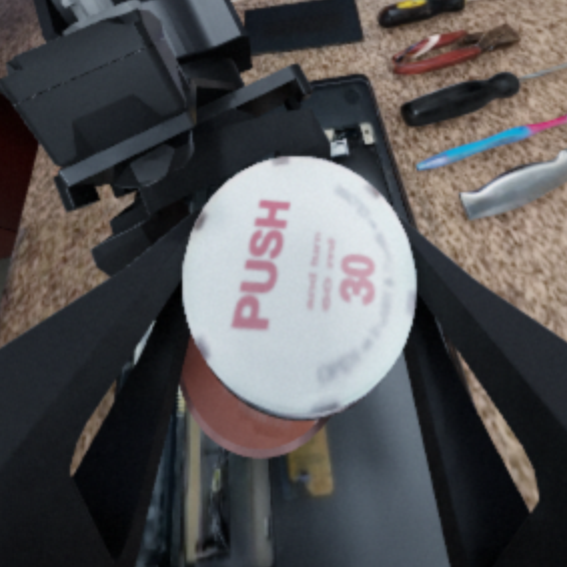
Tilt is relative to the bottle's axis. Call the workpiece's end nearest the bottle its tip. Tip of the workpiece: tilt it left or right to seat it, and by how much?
Right by 6°
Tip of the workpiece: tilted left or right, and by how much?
Left by 6°
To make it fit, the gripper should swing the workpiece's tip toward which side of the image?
Right
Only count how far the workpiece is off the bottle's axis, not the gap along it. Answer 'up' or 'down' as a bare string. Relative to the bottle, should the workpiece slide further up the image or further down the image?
down
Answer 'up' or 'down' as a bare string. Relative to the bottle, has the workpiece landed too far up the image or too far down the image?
up
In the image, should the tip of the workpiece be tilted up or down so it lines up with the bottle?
up
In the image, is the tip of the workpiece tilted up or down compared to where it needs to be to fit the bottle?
down
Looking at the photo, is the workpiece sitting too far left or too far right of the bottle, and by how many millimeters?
Too far right, 11.3 mm
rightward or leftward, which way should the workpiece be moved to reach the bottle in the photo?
leftward
